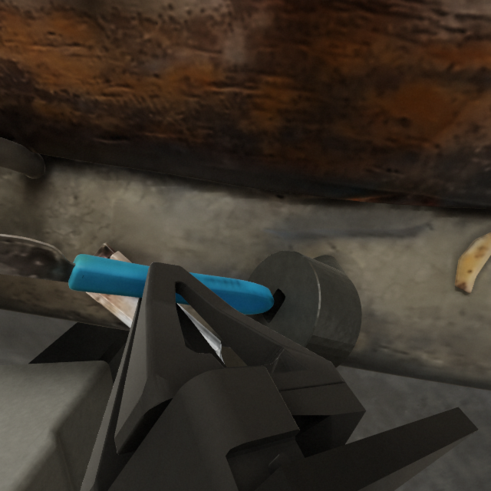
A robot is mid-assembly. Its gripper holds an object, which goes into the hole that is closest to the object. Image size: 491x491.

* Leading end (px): x=269, y=301
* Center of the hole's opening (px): x=273, y=305
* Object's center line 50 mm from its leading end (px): x=189, y=290
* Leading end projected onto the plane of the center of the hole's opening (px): x=272, y=302
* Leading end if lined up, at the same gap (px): x=271, y=305
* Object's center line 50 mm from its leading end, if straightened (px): x=190, y=278
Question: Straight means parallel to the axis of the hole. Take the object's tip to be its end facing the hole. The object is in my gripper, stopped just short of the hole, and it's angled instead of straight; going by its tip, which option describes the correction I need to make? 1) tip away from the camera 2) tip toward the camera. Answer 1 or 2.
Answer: 2
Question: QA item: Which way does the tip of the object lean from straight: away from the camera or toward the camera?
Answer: The tip leans 2° away from the camera.
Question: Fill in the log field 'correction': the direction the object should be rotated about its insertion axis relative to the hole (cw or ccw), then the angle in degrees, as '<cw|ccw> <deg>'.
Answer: ccw 16
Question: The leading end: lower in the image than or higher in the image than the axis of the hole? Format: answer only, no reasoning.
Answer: Higher
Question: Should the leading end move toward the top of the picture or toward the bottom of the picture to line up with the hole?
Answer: Down
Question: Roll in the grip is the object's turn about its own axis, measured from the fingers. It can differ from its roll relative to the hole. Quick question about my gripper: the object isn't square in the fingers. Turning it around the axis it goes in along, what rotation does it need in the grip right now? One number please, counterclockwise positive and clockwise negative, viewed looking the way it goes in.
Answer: 6°
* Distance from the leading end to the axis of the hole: 2.2 mm
